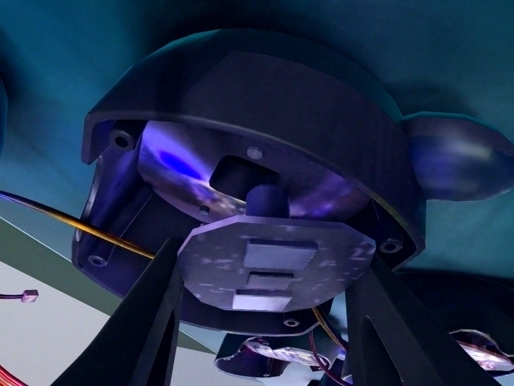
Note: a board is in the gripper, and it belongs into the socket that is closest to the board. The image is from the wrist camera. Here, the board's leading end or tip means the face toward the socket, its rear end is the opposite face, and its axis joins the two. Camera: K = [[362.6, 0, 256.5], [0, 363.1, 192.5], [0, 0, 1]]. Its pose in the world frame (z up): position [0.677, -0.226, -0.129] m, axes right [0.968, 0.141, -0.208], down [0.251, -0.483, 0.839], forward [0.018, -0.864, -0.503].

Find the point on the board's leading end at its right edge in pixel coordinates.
(289, 195)
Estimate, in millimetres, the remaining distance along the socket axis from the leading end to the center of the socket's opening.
1.8 mm
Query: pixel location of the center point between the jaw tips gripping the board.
(269, 258)
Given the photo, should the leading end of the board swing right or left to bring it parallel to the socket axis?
right
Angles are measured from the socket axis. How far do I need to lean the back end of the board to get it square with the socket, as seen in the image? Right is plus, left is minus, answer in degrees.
-11°
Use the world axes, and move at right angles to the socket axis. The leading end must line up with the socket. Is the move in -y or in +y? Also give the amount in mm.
-y, 0.7 mm
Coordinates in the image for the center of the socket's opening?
(249, 184)
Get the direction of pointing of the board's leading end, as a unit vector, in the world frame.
[-0.19, -0.02, -0.98]
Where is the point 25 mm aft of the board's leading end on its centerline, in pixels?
(267, 282)
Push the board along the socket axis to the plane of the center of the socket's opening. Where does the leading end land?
(269, 187)
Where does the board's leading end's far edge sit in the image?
(264, 203)
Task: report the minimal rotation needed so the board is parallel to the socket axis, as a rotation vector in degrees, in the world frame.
[1, -11, 0]
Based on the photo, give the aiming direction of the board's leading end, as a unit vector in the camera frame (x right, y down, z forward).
[0.02, -0.86, 0.51]
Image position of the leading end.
(267, 193)
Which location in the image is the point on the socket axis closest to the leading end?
(247, 189)
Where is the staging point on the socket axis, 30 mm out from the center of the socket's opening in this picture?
(221, 287)
